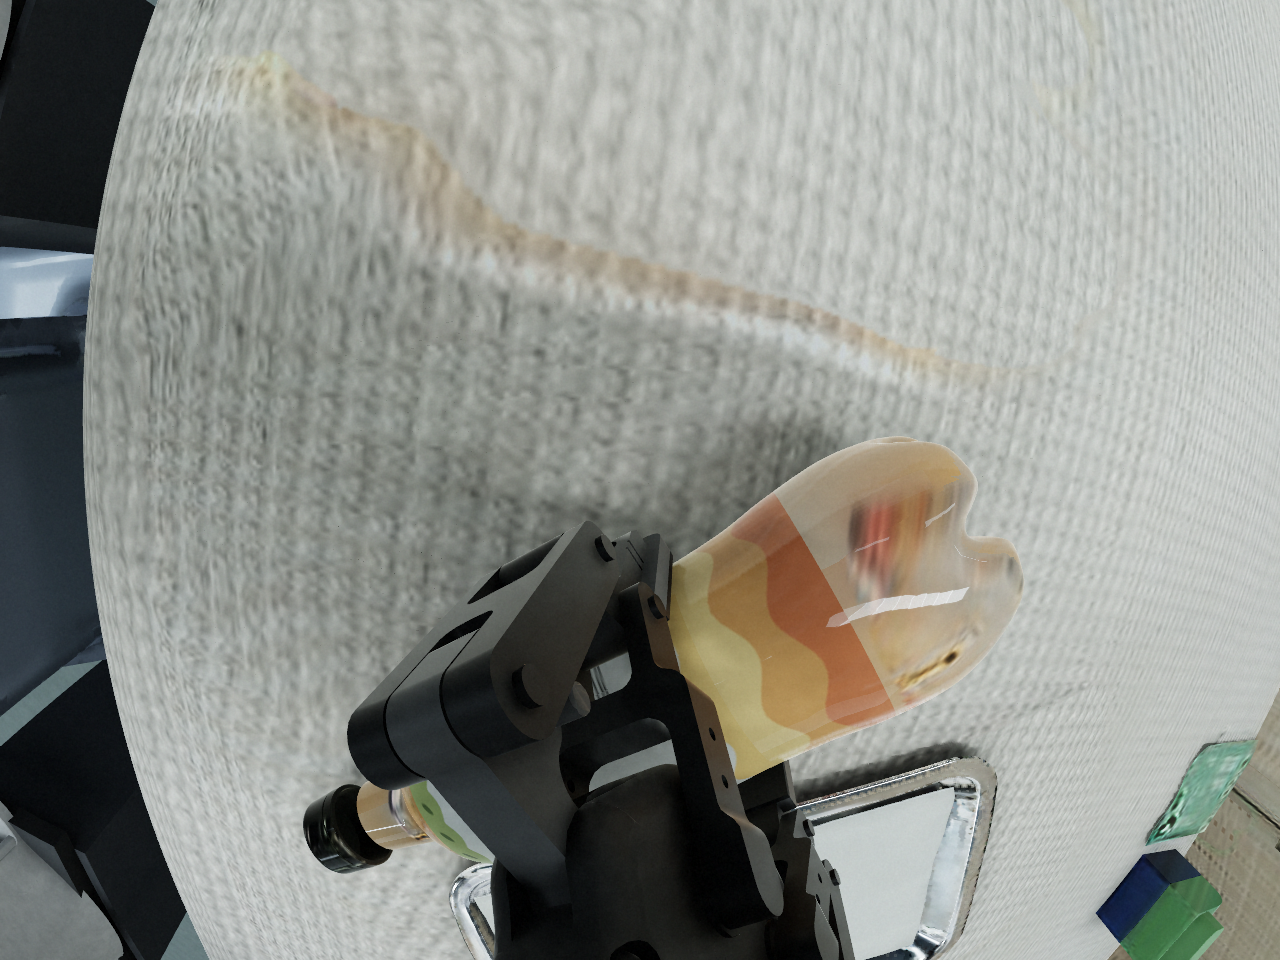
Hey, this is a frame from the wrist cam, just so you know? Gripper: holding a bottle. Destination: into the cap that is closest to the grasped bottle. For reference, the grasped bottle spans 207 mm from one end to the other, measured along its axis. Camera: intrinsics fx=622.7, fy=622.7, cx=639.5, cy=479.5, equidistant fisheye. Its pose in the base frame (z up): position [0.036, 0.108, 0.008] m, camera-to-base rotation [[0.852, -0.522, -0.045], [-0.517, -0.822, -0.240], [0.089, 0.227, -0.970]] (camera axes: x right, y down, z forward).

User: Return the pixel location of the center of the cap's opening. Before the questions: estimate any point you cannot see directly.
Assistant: (364, 823)
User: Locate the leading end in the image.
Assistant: (385, 814)
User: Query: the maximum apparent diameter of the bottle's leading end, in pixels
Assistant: 75 px
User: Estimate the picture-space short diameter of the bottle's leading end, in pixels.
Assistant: 49 px
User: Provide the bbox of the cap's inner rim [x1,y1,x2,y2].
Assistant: [334, 787, 392, 860]
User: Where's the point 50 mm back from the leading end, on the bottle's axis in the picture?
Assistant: (493, 771)
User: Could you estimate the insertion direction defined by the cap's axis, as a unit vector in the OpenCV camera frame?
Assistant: [-0.85, 0.52, 0.04]
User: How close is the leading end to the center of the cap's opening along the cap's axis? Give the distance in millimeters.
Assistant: 13 mm
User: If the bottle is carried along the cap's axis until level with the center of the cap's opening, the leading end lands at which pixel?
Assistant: (361, 824)
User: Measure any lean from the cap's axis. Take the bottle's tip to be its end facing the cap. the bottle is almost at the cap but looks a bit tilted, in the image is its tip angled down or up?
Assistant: its tip is angled up.
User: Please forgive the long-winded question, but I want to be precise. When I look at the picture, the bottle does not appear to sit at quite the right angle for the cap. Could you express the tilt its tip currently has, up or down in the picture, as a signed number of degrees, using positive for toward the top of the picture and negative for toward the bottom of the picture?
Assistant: +2°
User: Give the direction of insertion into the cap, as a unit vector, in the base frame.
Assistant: [-1.00, 0.00, 0.00]
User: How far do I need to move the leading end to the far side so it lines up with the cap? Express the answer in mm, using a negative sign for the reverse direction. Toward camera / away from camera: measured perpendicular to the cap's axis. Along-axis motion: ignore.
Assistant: 2
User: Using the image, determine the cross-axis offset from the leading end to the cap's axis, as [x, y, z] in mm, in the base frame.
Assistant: [0.0, -1.0, -1.6]
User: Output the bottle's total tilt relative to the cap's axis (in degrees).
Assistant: 6 deg
